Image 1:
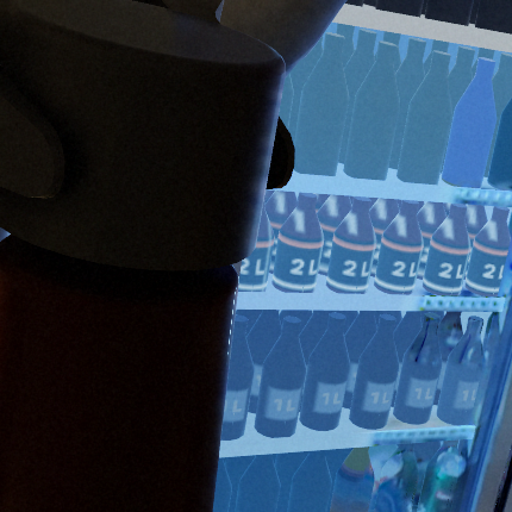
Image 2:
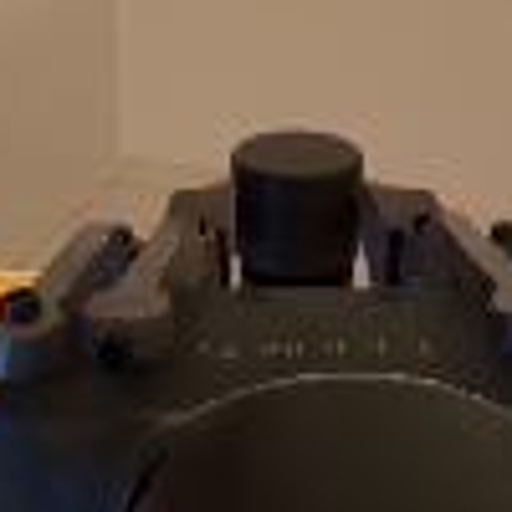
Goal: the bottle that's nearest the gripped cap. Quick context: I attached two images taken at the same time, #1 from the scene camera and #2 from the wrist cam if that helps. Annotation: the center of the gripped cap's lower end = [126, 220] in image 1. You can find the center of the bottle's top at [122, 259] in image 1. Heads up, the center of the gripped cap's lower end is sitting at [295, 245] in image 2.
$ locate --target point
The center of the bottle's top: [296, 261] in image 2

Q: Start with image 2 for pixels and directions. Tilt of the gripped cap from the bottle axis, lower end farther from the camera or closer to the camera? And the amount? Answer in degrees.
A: closer, 1 degree

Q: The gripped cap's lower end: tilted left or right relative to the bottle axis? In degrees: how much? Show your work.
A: Lower end at [295, 245]
20 mm back along its center line: [296, 167]
If it were straight, that would be at [298, 167]
The difference has a component of 1.6 px left
At about 4.3 px/mm, that's 1.6 / 4.3 = 0.4 mm
Its back end leans asin(0.4 / 20) = 1° that way, so its lower end points right
=> right, 1 degree

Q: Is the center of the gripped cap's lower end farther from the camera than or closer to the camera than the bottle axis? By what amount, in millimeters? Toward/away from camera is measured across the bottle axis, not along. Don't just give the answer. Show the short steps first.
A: Image 2: lower end at [295, 245], bottle at [296, 261]
Image 1: lower end at [126, 220], bottle at [122, 259]
Let g be the gap along the axis, d the offset away from image 2's camera, and s the offset to the right in image 2
s ≈ -0.4 mm
In image 2 it looks 3.9 mm out along the axis: 0.88 g + 0.48 d = 3.9
In image 1 it looks 4.7 mm out along the axis: 0.93 g - 0.31 d - 0.18 s = 4.7
Solving: g = 4.8 mm, d = -0.6 mm
=> closer, 0.6 mm

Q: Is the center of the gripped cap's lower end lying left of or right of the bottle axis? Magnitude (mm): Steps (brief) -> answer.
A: Lower end at [295, 245], bottle at [296, 261]
Gap along the axis ≈ 4.8 mm
Pushed straight on, it lands at [295, 263]
Its miss has a component of 1.5 px left
Scale that way ≈ 4.17 px/mm
Offset = 1.5 / 4.17 = 0.4 mm
=> left, 0.4 mm
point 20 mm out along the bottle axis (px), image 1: [137, 100]
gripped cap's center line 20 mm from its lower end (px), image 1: [146, 60]
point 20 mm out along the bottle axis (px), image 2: [299, 185]
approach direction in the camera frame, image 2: [-0.02, 0.96, 0.28]
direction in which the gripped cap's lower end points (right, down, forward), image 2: [0.00, 0.96, 0.26]
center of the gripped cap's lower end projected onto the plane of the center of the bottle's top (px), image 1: [122, 257]
